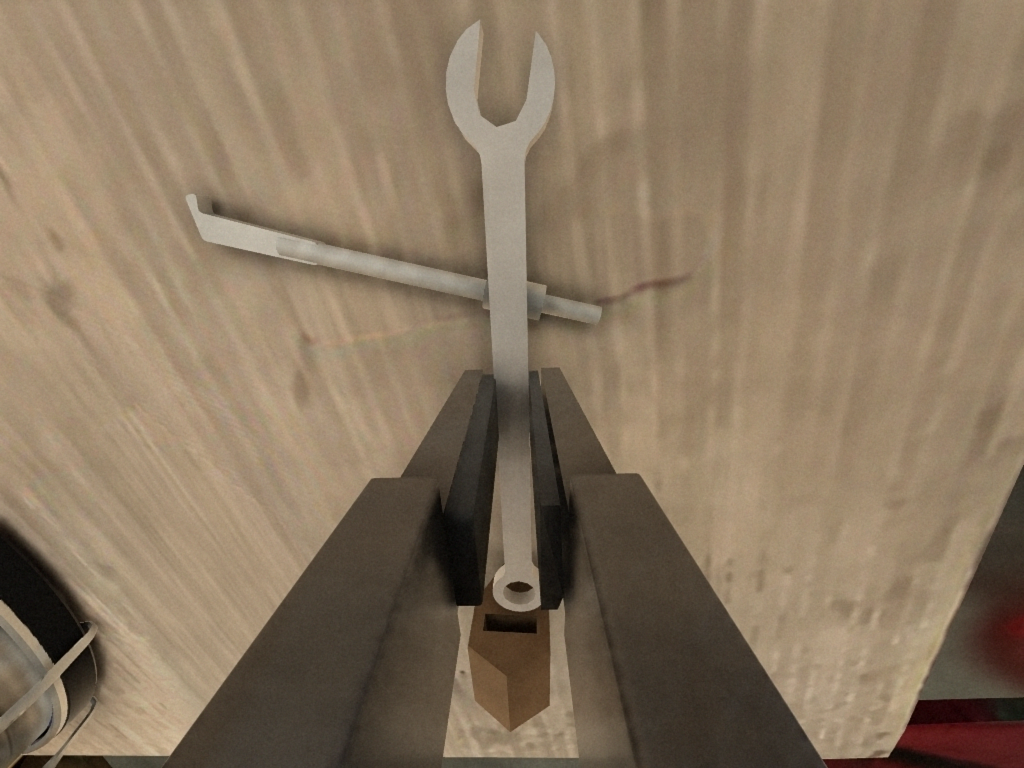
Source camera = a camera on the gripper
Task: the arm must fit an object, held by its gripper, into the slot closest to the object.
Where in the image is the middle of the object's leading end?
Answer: (520, 605)
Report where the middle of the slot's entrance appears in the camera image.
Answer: (510, 623)
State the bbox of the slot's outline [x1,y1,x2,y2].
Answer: [482, 613, 536, 633]
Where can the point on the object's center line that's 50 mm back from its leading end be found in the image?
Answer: (513, 458)
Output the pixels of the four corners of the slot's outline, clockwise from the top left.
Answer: (485, 613), (536, 616), (536, 633), (482, 630)
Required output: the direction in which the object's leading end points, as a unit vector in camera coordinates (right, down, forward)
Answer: [0.04, 0.93, 0.36]
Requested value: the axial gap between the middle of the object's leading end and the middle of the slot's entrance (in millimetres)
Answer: 10.9 mm
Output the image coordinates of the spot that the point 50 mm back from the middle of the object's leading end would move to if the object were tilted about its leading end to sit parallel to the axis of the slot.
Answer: (514, 462)
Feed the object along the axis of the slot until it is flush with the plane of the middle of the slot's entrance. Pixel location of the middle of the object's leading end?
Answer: (521, 629)
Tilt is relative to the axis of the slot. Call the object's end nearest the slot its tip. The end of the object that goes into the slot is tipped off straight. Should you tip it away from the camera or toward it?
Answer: away
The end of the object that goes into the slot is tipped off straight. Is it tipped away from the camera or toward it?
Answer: toward
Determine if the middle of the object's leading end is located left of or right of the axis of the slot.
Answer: right
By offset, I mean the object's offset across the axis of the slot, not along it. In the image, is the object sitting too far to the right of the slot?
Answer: Yes
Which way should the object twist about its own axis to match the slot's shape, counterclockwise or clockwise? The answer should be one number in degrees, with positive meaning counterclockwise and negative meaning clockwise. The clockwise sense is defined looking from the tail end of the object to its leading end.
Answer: -1
